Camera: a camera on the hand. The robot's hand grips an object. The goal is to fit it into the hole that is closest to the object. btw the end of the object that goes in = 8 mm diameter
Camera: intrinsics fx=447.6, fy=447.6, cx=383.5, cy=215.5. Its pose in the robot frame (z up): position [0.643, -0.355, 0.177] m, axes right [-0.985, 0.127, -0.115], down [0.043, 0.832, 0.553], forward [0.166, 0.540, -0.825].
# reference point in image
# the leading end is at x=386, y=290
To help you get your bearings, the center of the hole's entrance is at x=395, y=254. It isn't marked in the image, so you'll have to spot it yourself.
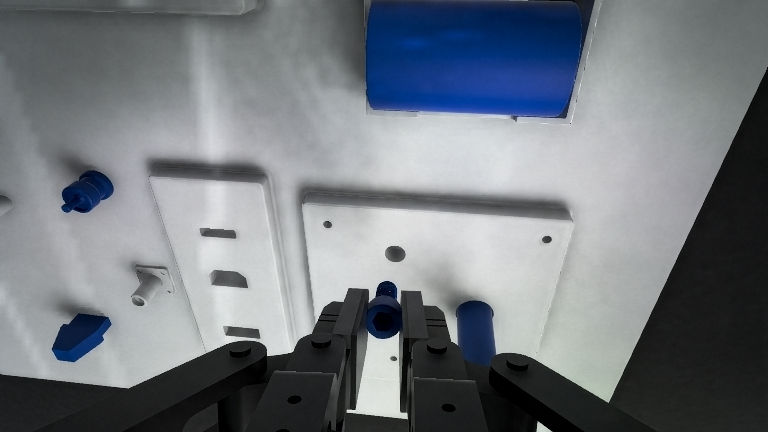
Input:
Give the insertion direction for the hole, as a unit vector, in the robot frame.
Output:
[0.00, 0.00, -1.00]

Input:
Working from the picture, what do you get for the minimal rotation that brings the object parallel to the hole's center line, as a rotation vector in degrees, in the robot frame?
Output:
[-21, 6, 0]

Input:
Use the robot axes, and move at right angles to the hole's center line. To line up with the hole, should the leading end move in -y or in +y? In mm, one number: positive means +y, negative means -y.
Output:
0.2

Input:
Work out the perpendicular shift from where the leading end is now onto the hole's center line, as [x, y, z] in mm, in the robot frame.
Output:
[-1.0, 0.2, 0.0]

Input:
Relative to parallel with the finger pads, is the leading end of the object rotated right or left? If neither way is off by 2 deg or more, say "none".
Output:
none

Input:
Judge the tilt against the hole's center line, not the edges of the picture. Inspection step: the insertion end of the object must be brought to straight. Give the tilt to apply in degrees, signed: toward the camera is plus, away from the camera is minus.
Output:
22°

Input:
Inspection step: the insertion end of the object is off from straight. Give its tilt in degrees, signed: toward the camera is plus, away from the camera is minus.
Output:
-22°

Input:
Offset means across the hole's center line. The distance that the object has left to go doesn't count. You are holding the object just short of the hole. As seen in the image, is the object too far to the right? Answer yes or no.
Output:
No

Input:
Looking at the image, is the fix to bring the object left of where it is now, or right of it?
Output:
The fix is to bring it right.
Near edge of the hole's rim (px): x=396, y=246
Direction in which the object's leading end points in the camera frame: [0.05, -0.21, 0.98]
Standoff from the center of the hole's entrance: 23.0 mm
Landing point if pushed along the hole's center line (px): x=392, y=253
